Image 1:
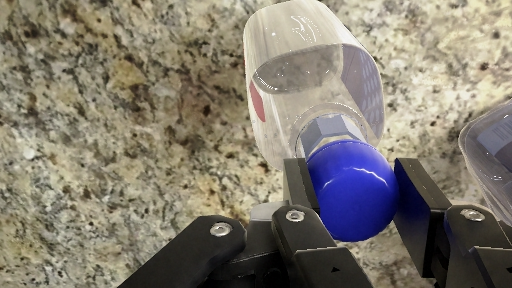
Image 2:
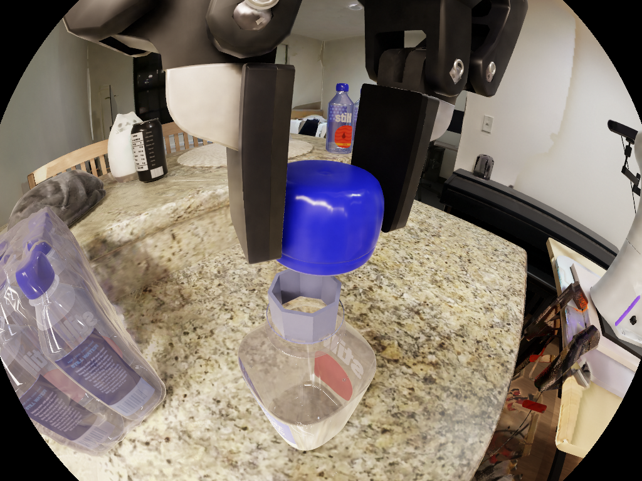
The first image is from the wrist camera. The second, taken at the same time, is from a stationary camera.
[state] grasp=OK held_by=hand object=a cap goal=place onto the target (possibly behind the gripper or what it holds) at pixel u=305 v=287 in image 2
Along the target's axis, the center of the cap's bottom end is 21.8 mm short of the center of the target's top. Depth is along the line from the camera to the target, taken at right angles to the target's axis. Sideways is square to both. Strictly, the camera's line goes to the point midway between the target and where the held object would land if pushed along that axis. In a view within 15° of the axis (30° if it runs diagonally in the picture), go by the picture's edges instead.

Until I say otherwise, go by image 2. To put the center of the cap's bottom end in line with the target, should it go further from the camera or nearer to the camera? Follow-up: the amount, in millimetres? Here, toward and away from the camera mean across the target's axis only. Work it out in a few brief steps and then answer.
Image 2: leading end at [319, 241], target at [305, 287]
Image 1: leading end at [343, 178], target at [337, 161]
Let g be the gap along the axis, d the offset away from image 2's camera, and s the offset to the right in image 2
s ≈ 4.1 mm
In image 2 it looks 13.2 mm out along the axis: 0.71 g + 0.7 d - 0.02 s = 13.2
In image 1 it looks -0.2 mm across the axis (right is positive): -0.77 d - 0.64 s = -0.2
Solving: g = 21.8 mm, d = -3.1 mm
Answer: 3.1 mm further

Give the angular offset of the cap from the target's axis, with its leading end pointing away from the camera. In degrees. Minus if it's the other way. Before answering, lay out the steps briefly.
Leading end at [319, 241]
20 mm back along its center line: [325, 174]
If it were straight, that would be at [322, 173]
The difference has a component of 0.6 px nearer to the camera
At about 1.16 px/mm, that's 0.6 / 1.16 = 0.5 mm
Its back end leans asin(0.5 / 20) = 1° that way, so its leading end points further from the camera
Answer: 1
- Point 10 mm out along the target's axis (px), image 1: [342, 173]
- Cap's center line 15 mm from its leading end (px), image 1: [351, 199]
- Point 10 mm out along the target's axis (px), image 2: [305, 265]
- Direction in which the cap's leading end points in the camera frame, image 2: [-0.07, 0.82, 0.56]
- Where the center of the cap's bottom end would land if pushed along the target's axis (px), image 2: [317, 294]
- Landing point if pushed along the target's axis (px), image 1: [332, 150]
